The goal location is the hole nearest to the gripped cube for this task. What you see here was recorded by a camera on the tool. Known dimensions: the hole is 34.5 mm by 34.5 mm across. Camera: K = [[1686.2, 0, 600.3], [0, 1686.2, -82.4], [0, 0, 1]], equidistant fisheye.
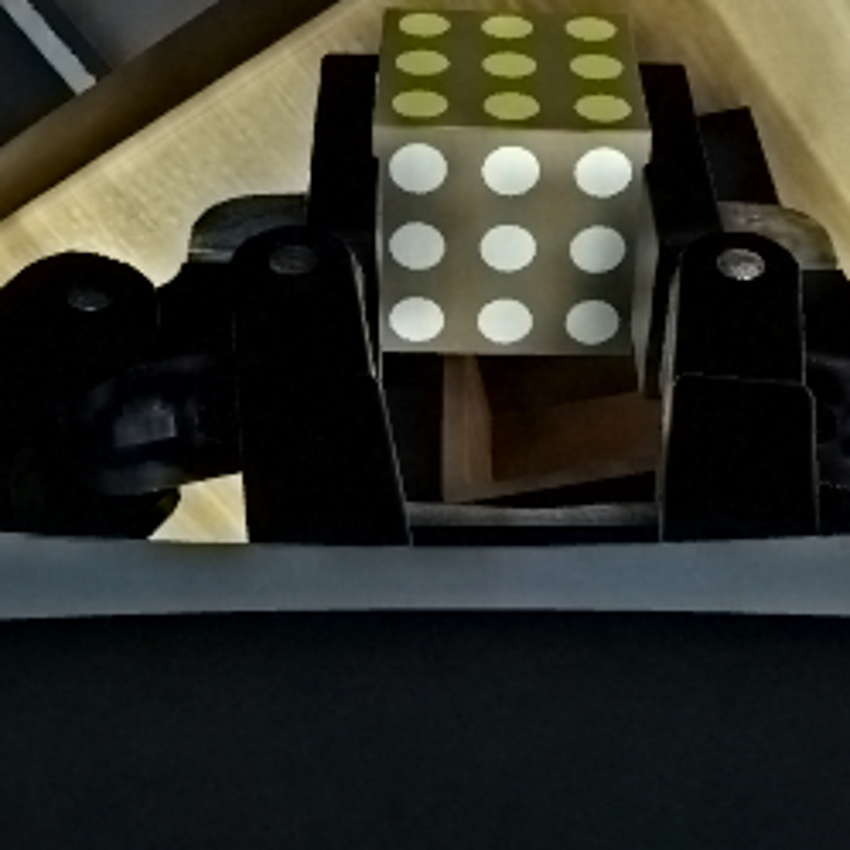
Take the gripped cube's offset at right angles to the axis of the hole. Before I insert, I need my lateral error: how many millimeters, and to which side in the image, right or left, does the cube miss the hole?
9.9 mm, left

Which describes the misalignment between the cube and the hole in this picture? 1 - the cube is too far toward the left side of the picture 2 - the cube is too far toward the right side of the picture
1

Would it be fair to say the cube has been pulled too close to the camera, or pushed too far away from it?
pushed

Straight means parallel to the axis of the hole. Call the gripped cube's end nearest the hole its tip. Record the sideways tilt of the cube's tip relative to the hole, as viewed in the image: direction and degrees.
Left, 13°
